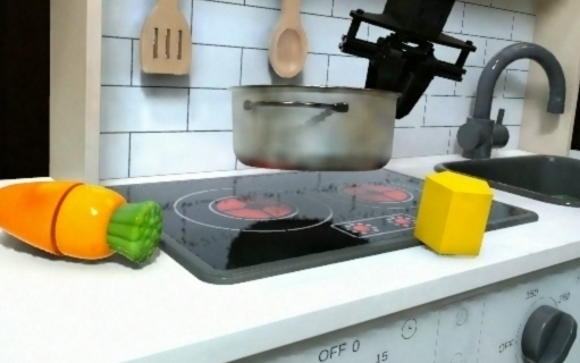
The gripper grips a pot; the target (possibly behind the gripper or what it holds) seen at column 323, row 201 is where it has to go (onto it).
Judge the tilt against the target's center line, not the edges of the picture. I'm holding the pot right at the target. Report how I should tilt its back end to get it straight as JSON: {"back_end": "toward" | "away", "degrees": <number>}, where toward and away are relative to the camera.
{"back_end": "toward", "degrees": 7.7}

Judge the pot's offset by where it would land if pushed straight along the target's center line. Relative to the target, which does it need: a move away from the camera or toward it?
away

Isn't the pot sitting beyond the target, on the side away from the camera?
No

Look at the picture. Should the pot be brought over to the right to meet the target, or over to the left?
right

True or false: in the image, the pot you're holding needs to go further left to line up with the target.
False

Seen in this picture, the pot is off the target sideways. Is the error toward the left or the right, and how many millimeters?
Toward the left, 10 mm

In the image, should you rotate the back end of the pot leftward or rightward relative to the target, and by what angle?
Rightward, 2.4°

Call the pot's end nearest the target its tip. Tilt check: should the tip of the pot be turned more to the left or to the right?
left

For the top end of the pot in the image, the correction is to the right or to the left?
right
